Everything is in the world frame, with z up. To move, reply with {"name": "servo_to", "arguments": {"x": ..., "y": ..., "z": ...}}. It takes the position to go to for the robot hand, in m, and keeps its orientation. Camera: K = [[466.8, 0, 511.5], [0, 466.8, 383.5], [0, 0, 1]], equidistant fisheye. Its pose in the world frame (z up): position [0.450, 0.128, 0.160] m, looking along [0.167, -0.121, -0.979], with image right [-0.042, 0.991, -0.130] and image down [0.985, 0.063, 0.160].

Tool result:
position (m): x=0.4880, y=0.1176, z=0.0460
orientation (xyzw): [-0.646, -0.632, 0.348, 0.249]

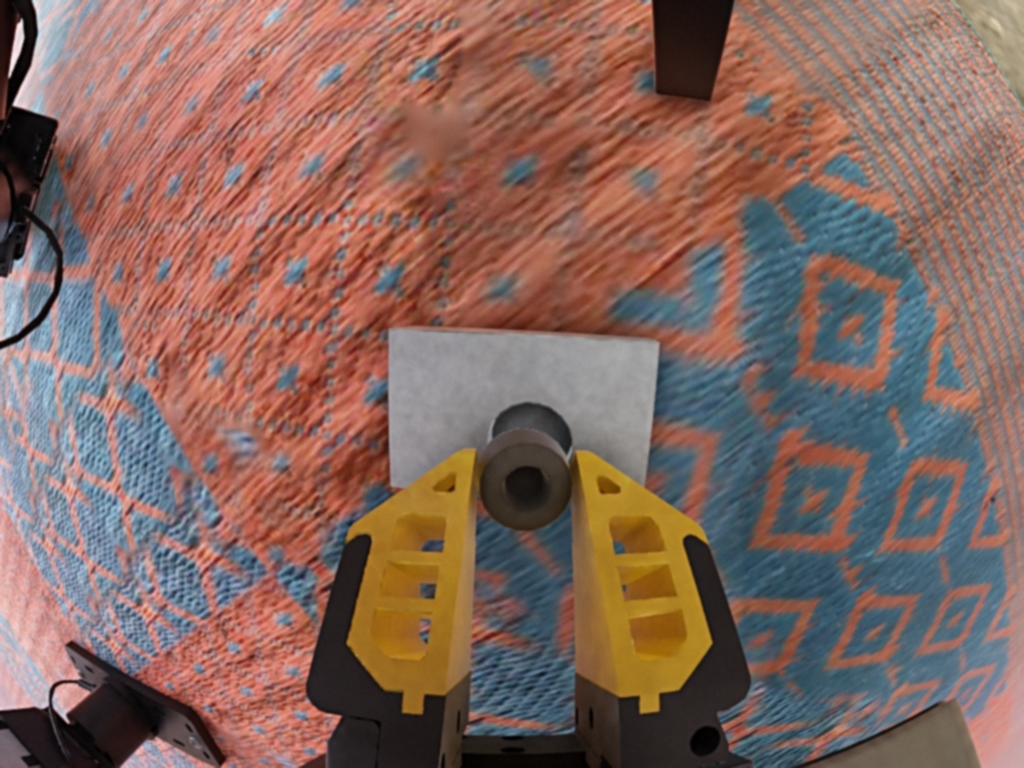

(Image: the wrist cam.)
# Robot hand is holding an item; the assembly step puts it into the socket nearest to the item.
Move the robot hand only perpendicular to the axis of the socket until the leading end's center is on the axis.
{"name": "servo_to", "arguments": {"x": 0.4850, "y": 0.1178, "z": 0.0460}}
